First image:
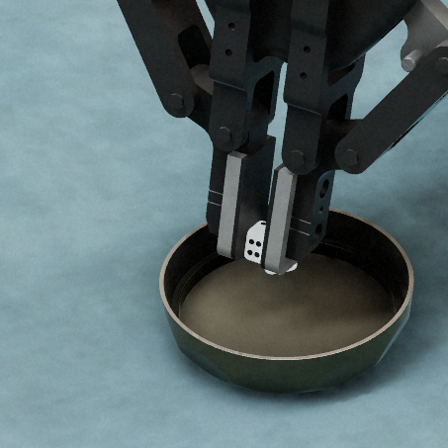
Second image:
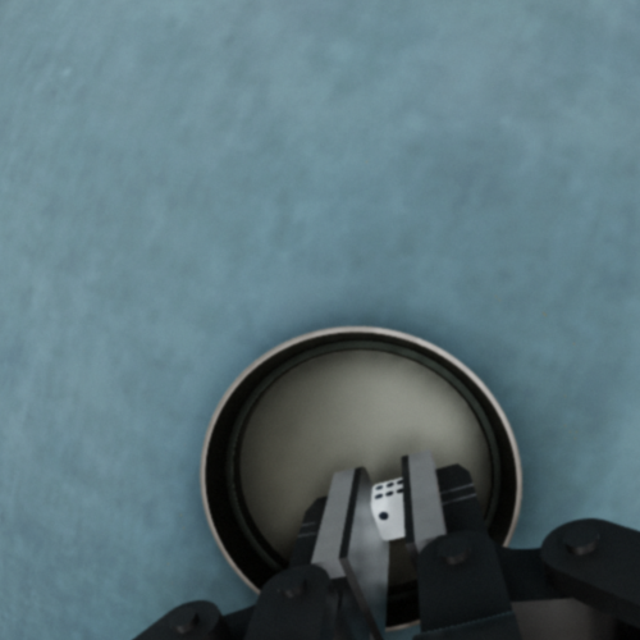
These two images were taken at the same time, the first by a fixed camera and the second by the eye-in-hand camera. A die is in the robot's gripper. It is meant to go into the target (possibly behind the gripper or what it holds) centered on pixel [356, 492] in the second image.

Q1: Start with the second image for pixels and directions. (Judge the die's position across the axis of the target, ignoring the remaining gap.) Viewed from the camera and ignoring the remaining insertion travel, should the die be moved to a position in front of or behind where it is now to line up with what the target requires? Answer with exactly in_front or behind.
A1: behind
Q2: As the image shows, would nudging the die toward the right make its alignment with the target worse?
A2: Yes
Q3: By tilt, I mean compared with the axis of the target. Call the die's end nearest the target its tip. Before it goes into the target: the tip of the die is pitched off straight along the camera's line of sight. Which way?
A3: Toward the lens
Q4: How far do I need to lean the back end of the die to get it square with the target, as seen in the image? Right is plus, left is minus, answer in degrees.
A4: -3°
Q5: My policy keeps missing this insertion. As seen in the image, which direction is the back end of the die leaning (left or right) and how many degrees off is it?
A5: Right, 3 degrees
